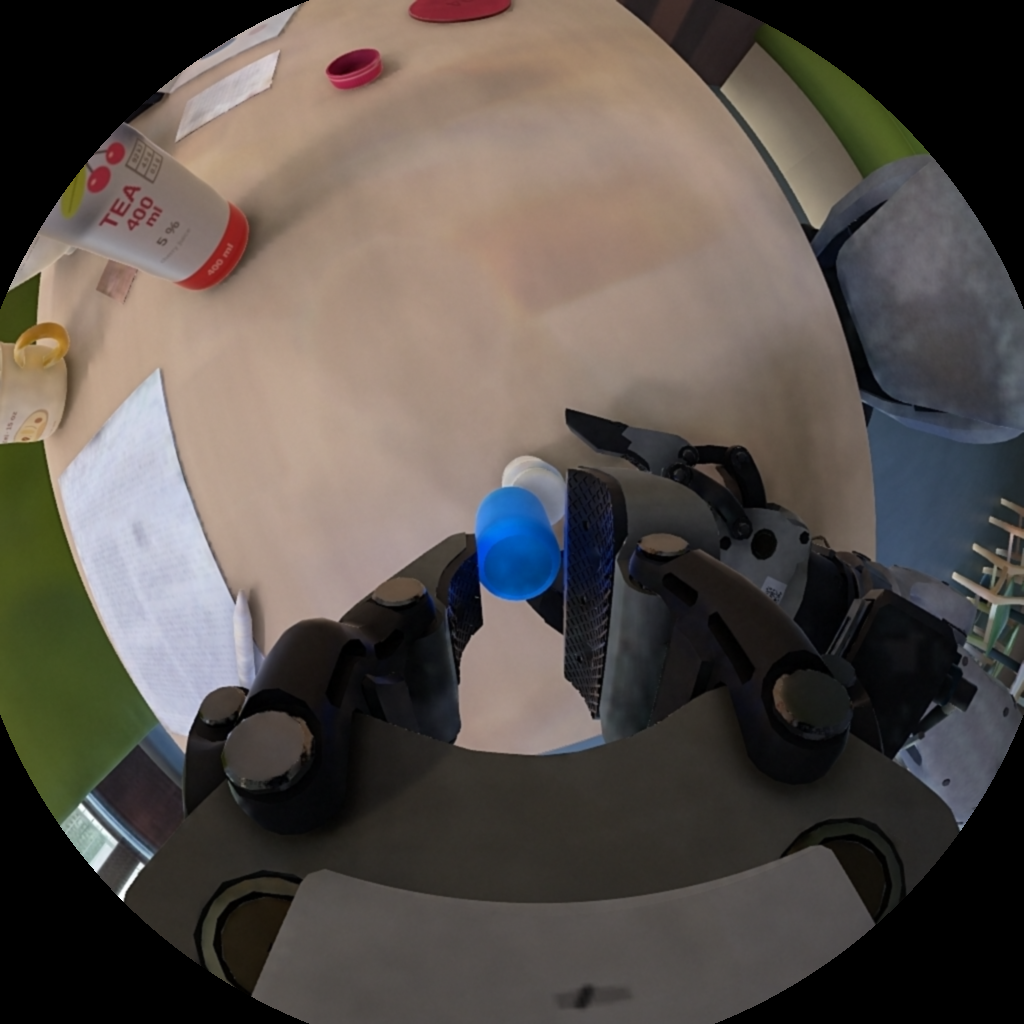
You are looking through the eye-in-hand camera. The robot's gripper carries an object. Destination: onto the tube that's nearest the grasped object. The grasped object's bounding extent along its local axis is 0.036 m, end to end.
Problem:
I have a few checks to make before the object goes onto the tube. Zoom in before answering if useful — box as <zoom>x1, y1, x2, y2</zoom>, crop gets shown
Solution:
<zoom>400, 380, 620, 600</zoom>
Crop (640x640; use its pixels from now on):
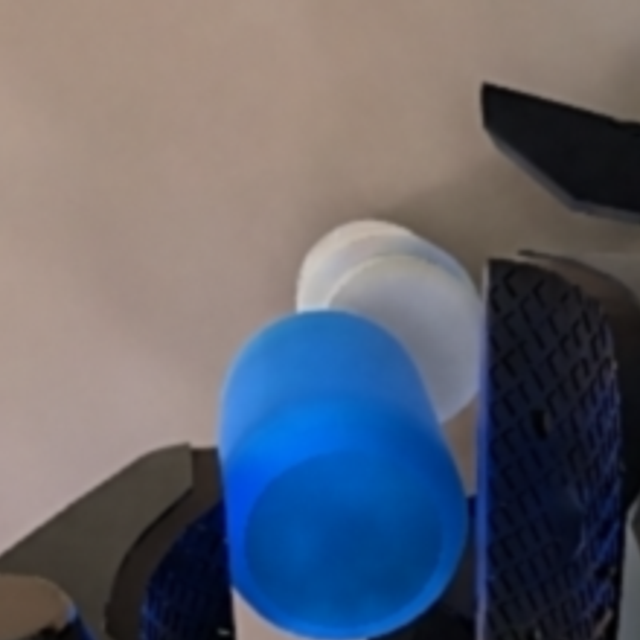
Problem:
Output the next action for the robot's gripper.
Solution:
Swing the object's back end 7 deg toward the top of the picture, pivoting on its leading end. Move the object 11 mm right and 6 mm toward the top of the picture. Then guide it straight on.
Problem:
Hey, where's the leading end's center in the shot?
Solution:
x=323, y=407
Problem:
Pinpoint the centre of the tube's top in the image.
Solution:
x=406, y=349
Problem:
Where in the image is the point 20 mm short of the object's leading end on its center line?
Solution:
x=333, y=473
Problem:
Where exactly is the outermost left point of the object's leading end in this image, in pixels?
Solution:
x=220, y=408
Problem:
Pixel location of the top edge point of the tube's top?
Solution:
x=407, y=261
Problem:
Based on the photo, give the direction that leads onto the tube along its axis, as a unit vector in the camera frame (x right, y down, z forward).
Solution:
[-0.04, -0.20, 0.98]
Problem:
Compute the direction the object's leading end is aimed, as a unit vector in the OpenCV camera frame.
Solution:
[-0.05, -0.32, 0.95]
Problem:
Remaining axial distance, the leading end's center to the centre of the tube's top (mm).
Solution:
Unclear from nearly end-on: probably 0 to 10 mm. A side view would help.
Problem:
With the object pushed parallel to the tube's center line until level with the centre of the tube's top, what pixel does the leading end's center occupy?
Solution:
x=321, y=398
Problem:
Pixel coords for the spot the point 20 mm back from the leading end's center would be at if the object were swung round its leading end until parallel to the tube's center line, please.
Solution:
x=329, y=449
